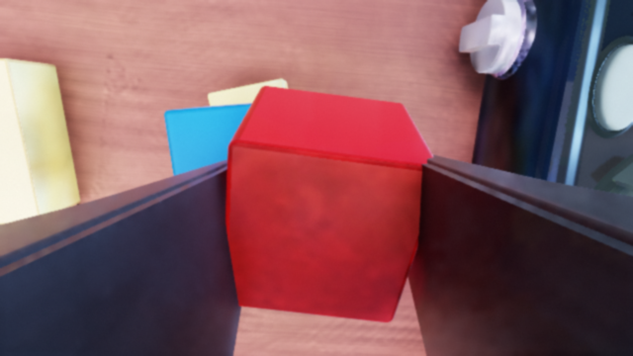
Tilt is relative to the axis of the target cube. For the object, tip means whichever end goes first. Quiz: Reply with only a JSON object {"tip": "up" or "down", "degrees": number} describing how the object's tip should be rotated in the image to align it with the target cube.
{"tip": "down", "degrees": 15.7}
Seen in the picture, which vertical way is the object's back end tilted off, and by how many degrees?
Down, 15.7°
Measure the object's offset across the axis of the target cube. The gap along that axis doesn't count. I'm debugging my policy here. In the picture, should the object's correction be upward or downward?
Downward
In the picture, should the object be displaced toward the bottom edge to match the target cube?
Yes
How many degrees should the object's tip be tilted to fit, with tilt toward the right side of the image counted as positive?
-3.0°
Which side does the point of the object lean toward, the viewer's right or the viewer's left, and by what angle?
The viewer's right, 3.0°
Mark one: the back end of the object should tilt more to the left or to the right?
right
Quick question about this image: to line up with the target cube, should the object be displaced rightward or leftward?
It should be displaced leftward.
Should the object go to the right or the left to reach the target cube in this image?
The left
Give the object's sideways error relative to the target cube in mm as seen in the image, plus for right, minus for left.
+19.8 mm
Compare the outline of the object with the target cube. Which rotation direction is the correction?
Counterclockwise
